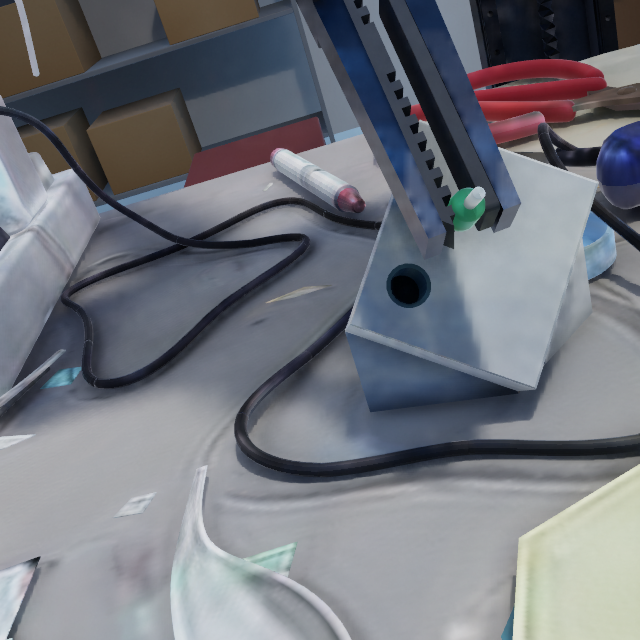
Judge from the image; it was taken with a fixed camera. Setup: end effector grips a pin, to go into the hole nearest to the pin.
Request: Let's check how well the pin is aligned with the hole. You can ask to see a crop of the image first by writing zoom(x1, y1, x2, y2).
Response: zoom(330, 120, 550, 340)
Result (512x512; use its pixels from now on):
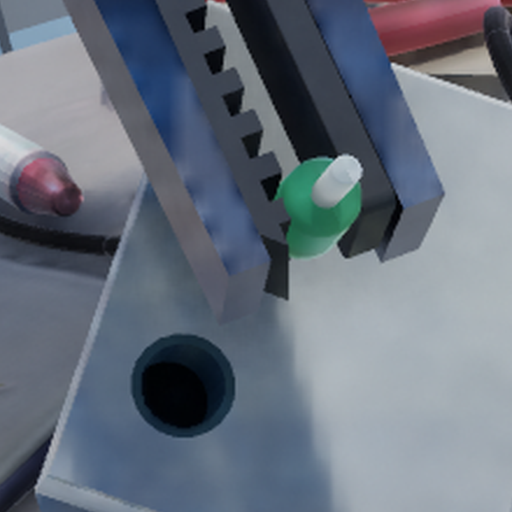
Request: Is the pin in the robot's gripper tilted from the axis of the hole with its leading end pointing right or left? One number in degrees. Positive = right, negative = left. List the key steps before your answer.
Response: Leading end at (300, 221)
10 mm back along its center line: (327, 191)
If it were straight, that would be at (329, 188)
The difference has a component of 2.0 px left
At about 12.49 px/mm, that's 2.0 / 12.49 = 0.2 mm
Its back end leans asin(0.2 / 10) = 1° that way, so its leading end points right
Answer: 1
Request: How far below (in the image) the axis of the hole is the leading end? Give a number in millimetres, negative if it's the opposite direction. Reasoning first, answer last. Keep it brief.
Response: Leading end at (300, 221), hole at (183, 385)
Gap along the axis ≈ 26.0 mm
Pushed straight in, it lands at (241, 288)
Its miss has a component of 97.9 px toward the top of the picture
Scale that way ≈ 9.98 px/mm
Offset = 97.9 / 9.98 = 9.8 mm
Answer: -9.8
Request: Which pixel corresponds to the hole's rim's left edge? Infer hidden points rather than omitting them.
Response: (140, 385)
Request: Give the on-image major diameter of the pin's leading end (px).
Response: 82
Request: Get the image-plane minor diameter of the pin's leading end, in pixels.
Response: 79
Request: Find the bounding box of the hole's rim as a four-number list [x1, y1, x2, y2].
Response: [141, 343, 225, 427]
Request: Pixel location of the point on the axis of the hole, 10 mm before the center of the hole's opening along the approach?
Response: (200, 367)
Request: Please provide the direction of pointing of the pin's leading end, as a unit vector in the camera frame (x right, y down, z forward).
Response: [-0.03, 0.10, 0.99]
